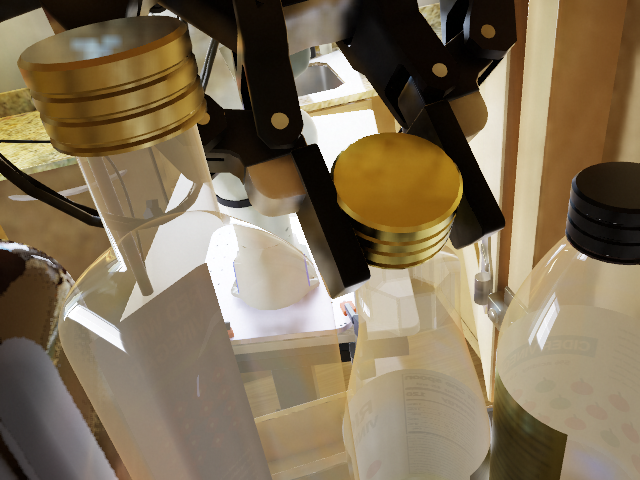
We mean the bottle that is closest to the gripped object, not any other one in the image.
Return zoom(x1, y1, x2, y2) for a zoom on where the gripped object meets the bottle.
zoom(300, 110, 580, 390)
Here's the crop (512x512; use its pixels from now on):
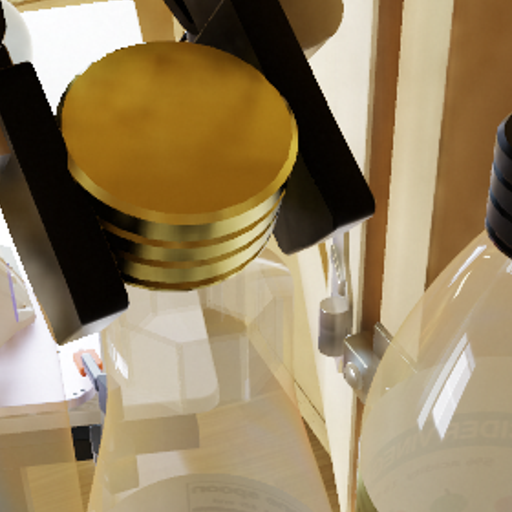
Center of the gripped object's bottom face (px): (163, 198)
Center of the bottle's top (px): (193, 286)
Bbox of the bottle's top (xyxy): [96, 230, 294, 351]
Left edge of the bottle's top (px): (95, 292)
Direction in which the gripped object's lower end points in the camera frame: [0.00, 0.58, 0.82]
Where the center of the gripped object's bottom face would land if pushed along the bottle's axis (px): (170, 295)
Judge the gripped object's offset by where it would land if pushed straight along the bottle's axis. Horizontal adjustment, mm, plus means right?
3.8 mm
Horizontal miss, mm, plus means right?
-3.8 mm
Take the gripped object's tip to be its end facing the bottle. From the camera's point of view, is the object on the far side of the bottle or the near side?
The near side
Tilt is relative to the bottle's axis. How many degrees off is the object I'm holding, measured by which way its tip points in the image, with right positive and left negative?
-9°
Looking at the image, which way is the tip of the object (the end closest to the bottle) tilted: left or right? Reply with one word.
left
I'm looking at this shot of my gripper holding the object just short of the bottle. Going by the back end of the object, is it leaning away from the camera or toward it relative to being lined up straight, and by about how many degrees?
Toward the camera, 20°
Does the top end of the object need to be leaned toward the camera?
No
